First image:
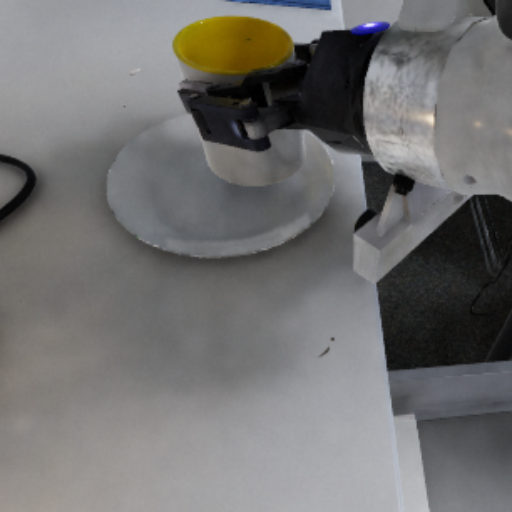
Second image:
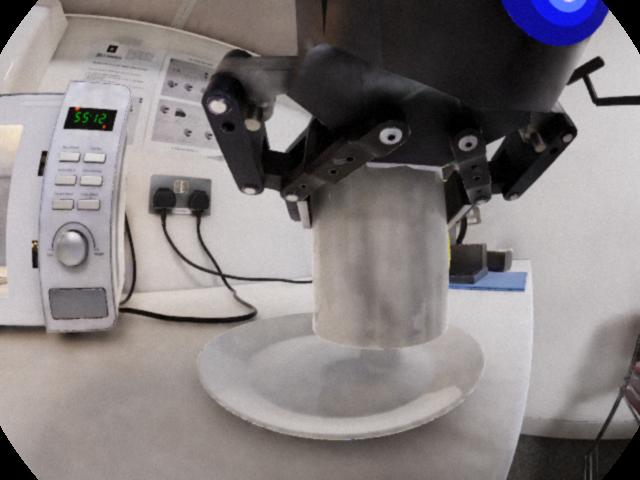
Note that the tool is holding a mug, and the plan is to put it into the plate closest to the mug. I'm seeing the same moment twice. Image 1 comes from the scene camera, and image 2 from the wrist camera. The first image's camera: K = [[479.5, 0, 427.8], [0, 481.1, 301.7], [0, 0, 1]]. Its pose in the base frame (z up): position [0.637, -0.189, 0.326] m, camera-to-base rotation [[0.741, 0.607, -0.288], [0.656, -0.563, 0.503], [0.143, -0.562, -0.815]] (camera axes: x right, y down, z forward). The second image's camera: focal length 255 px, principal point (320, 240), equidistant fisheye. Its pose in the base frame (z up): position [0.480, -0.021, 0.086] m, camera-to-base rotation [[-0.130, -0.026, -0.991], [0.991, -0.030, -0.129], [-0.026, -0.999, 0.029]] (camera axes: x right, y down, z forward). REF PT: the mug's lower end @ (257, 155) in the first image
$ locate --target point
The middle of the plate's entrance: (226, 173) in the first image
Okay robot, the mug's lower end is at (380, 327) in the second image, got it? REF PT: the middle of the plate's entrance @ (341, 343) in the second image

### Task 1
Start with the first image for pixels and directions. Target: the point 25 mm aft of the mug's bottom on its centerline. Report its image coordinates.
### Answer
(252, 130)
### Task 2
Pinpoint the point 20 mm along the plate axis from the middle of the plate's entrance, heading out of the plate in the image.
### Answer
(222, 155)
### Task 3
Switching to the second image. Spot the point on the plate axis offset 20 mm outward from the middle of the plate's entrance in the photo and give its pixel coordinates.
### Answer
(340, 316)
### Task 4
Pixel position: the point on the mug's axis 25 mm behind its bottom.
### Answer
(380, 286)
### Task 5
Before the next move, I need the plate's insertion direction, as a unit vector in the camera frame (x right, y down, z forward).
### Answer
[0.03, 1.00, -0.03]
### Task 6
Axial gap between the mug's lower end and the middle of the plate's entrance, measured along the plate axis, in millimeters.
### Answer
16 mm
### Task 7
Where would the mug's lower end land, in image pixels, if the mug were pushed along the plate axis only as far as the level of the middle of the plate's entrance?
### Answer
(379, 351)
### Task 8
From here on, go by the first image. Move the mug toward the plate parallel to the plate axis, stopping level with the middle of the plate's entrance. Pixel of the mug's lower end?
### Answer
(260, 170)
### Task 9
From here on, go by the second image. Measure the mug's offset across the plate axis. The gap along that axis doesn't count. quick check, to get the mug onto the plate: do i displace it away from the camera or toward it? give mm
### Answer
away from the camera, 13 mm
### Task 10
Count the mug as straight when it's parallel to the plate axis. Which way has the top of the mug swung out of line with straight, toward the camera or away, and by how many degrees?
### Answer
Away from the camera, 3°
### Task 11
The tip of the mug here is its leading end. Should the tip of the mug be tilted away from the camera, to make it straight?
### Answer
Yes
